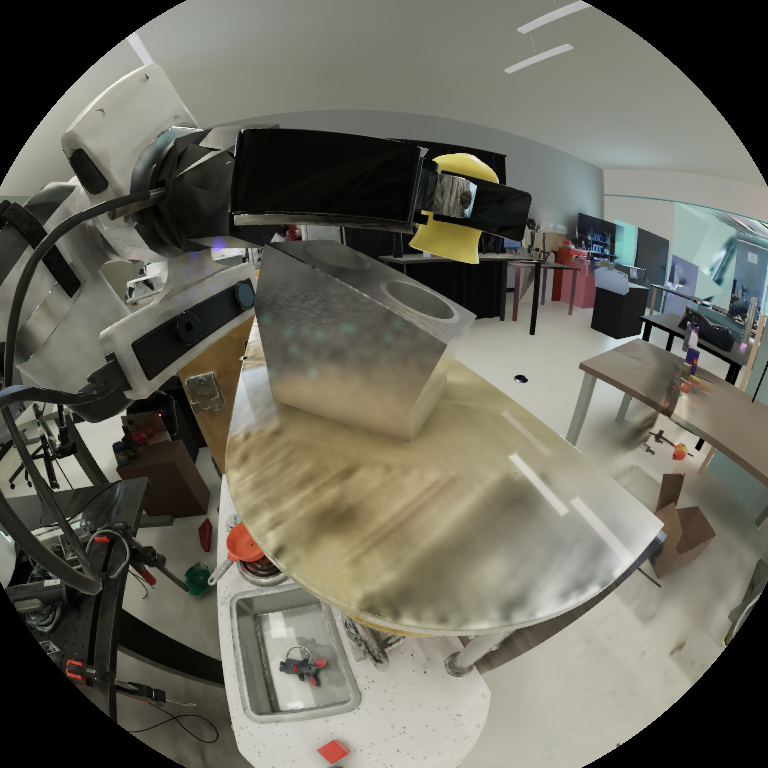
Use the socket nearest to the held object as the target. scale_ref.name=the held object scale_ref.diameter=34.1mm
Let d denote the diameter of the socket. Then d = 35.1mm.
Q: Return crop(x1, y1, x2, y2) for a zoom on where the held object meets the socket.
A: crop(340, 110, 570, 340)
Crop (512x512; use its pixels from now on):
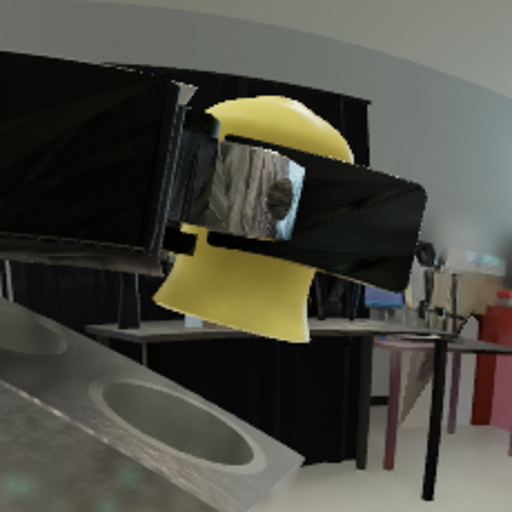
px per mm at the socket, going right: 4.7
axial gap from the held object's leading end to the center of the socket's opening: 23.8 mm
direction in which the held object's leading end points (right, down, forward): [-0.19, 0.82, 0.53]
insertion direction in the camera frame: [-0.35, 0.74, 0.58]
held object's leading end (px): [231, 319]
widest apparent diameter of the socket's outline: 165 px
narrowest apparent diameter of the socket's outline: 49 px
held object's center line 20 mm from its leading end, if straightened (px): [270, 236]

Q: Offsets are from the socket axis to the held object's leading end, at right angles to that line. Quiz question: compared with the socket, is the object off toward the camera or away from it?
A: Away from it

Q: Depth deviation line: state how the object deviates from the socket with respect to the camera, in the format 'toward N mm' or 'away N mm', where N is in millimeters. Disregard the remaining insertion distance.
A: away 6.4 mm

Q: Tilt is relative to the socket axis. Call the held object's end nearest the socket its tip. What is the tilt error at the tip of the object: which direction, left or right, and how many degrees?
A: Right, 10°

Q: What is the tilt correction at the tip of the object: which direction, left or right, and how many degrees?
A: Left, 10°
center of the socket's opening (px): [179, 421]
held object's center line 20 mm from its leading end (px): [253, 230]
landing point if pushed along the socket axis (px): [186, 415]
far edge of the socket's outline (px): [188, 401]
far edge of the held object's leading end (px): [234, 314]
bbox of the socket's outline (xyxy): [102, 382, 253, 465]

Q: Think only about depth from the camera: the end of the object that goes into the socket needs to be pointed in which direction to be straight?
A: Away from the camera

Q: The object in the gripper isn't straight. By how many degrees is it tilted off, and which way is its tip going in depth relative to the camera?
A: 2°, tip toward the camera
